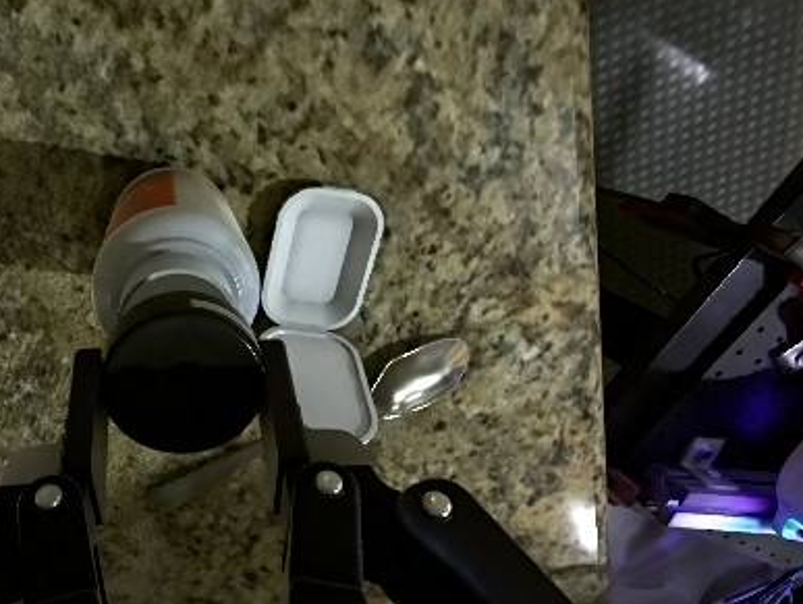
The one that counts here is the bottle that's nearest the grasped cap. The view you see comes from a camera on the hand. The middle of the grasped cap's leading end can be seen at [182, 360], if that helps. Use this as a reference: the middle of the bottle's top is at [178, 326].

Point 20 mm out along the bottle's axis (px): [180, 363]
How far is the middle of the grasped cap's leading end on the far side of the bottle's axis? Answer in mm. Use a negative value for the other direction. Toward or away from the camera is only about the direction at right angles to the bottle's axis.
8.4
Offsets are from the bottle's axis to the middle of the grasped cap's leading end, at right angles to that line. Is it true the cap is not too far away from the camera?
No
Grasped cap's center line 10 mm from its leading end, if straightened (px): [183, 379]
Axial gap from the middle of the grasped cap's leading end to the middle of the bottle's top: 2.9 mm
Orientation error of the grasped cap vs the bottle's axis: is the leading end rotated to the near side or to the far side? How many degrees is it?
2° to the near side
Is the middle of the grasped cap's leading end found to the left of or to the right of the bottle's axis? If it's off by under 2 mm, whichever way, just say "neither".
neither
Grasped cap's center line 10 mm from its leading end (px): [183, 380]
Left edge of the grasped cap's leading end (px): [105, 365]
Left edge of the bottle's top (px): [116, 330]
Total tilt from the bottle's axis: 2°
